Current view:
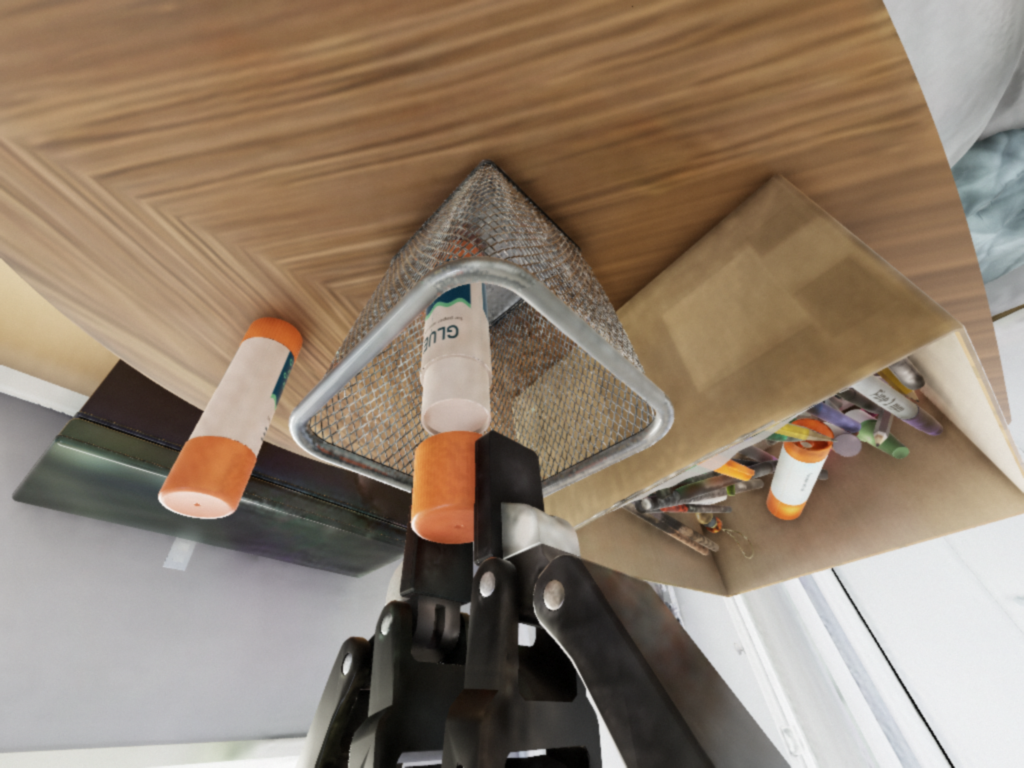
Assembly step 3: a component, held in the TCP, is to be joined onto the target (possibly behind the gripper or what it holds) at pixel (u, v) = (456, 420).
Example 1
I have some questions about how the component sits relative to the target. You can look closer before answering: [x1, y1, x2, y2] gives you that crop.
[360, 400, 570, 610]
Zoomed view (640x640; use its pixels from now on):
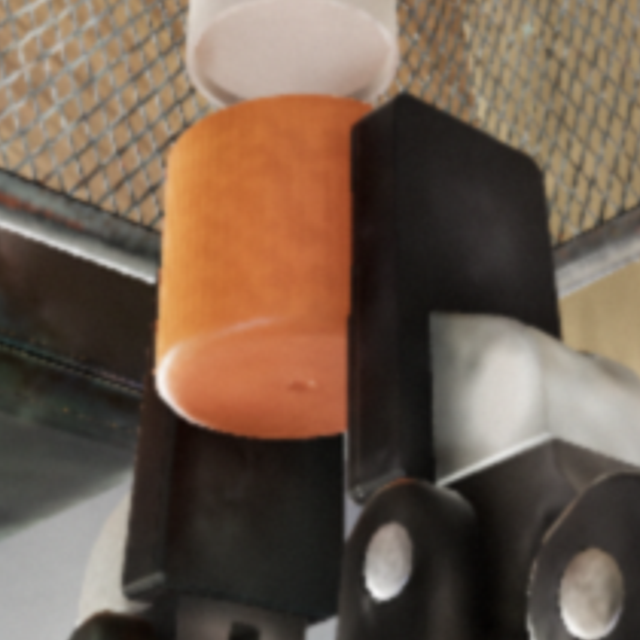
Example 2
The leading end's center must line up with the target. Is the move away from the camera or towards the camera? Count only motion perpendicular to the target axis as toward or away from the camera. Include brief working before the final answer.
Leading end at (299, 167), target at (293, 63)
Gap along the axis ≈ 12.3 mm
Pushed straight on, it lands at (300, 75)
Its miss has a component of 11.8 px away from the camera
Scale that way ≈ 5.34 px/mm
Offset = 11.8 / 5.34 = 2.2 mm
Final answer: towards
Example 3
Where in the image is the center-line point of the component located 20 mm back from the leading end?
(300, 343)
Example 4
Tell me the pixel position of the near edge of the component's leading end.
(300, 91)
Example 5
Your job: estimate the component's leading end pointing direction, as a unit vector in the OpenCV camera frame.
[-0.09, -0.74, 0.66]
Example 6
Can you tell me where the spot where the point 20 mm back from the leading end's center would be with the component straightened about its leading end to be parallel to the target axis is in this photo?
(297, 342)
